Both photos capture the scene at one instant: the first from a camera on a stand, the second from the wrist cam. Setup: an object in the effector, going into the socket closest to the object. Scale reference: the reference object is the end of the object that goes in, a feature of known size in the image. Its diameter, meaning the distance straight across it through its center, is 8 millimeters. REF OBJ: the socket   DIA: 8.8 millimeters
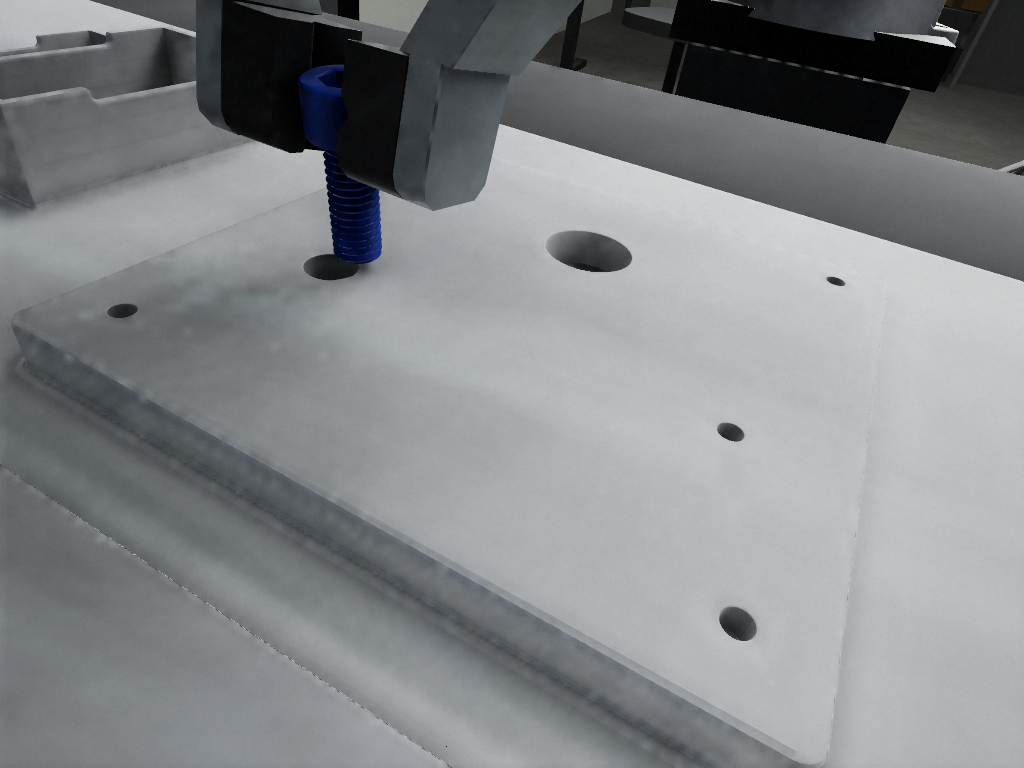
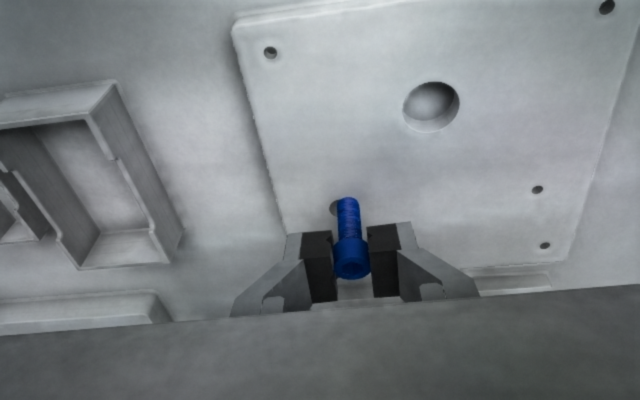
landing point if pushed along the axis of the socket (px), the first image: (358, 263)
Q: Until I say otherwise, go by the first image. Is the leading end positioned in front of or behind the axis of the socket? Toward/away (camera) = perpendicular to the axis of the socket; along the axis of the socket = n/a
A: behind
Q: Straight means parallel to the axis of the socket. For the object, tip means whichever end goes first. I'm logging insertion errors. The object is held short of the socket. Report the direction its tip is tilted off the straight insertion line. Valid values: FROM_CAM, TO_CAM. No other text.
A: FROM_CAM
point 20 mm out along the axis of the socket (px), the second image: (341, 248)
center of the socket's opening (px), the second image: (341, 209)
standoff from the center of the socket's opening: 2 mm
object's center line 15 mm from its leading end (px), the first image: (351, 168)
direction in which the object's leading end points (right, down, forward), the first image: [-0.10, 0.72, 0.69]
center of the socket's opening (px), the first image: (331, 266)
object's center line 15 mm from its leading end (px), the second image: (350, 236)
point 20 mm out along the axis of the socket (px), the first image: (325, 148)
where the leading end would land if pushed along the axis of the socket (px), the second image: (347, 200)
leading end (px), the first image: (358, 251)
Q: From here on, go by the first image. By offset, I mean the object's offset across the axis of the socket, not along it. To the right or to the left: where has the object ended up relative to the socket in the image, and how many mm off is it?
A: To the right, 5 mm
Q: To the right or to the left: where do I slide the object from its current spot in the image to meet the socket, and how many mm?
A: To the left, 5 mm
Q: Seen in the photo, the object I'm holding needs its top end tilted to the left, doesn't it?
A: No
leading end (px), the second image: (348, 204)
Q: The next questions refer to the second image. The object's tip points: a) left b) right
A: a
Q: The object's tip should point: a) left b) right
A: b
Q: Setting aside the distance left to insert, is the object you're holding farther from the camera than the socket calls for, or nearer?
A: Nearer
